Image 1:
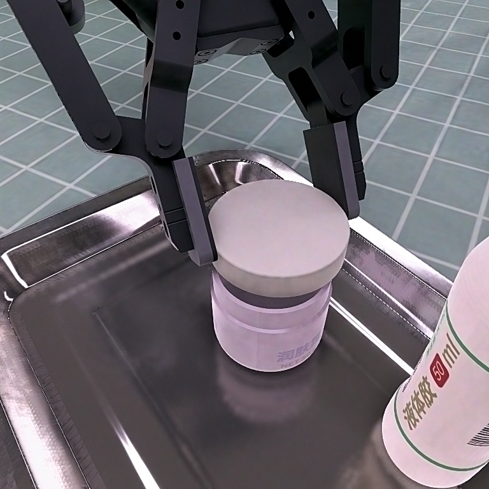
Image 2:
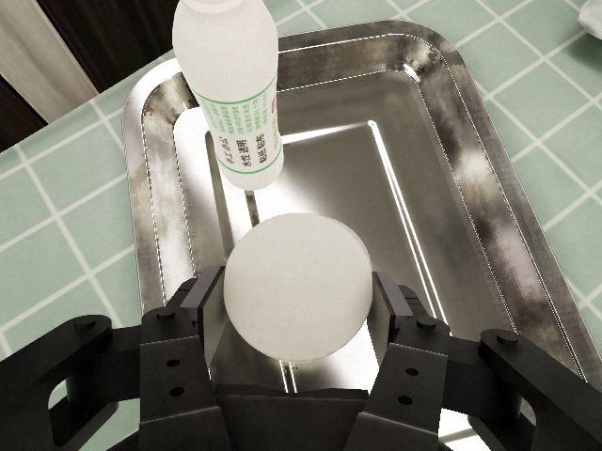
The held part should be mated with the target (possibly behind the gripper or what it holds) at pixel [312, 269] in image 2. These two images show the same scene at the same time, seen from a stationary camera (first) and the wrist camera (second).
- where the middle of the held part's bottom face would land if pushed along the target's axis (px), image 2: (298, 289)
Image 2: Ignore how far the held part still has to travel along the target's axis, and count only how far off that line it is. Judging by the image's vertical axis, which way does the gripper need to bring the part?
Up
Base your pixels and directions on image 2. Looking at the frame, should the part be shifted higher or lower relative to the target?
Higher
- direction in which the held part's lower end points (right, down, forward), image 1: [0.00, 0.70, 0.71]
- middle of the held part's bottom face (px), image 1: (276, 243)
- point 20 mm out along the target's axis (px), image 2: (314, 255)
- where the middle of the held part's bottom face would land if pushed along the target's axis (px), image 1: (276, 245)
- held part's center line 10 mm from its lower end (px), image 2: (298, 283)
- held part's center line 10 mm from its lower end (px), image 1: (277, 224)
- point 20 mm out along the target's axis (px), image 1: (274, 224)
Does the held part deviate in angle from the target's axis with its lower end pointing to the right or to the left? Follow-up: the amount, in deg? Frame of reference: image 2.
0 degrees
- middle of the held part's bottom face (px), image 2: (298, 288)
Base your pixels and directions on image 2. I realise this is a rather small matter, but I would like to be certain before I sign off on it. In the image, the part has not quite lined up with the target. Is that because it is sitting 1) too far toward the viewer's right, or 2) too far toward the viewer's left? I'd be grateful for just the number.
2
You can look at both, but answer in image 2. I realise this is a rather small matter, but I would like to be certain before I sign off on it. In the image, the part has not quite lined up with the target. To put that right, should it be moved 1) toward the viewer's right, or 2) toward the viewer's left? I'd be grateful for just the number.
1
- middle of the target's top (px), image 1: (272, 263)
